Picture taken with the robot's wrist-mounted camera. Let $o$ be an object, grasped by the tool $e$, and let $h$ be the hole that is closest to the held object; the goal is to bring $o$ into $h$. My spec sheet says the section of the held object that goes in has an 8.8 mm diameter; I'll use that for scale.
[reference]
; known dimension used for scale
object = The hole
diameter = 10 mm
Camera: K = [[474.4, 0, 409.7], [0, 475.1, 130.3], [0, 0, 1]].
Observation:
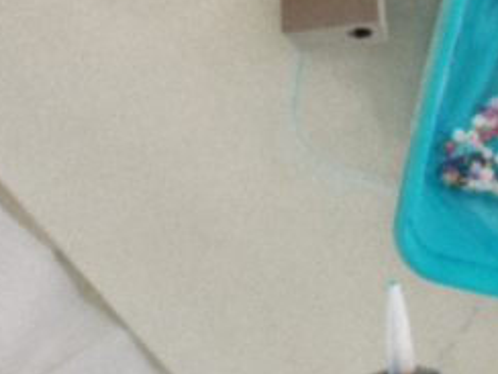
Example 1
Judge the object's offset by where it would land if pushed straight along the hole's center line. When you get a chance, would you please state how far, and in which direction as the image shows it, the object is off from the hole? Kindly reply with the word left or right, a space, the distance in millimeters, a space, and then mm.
right 5.7 mm
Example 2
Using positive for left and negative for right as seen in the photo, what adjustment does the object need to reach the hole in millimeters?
+5.7 mm
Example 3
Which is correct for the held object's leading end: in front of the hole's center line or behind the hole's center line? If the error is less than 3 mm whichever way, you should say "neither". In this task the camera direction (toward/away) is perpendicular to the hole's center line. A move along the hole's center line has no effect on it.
behind
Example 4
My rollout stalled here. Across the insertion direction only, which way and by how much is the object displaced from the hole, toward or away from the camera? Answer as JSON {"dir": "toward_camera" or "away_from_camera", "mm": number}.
{"dir": "away_from_camera", "mm": 6.3}
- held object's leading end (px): [393, 282]
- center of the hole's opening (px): [360, 33]
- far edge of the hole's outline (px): [360, 38]
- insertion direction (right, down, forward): [-0.09, -0.98, 0.20]
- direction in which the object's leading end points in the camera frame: [-0.10, -0.91, 0.40]
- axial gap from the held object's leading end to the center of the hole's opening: 99.7 mm
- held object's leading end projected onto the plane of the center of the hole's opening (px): [374, 38]
